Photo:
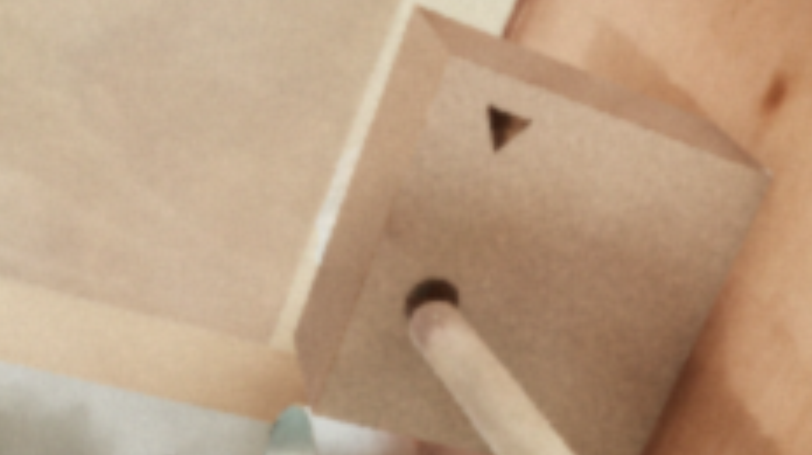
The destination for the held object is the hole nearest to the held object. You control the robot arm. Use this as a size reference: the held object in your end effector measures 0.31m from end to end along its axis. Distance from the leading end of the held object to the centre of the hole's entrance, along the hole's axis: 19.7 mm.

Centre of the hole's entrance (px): [432, 305]
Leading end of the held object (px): [429, 318]
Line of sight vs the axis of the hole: 27°
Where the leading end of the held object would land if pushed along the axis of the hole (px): [413, 282]
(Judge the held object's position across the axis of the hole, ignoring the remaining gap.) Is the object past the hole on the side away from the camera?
No
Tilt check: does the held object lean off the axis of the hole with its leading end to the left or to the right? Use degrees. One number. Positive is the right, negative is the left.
-8
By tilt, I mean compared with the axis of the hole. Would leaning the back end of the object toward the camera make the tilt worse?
No
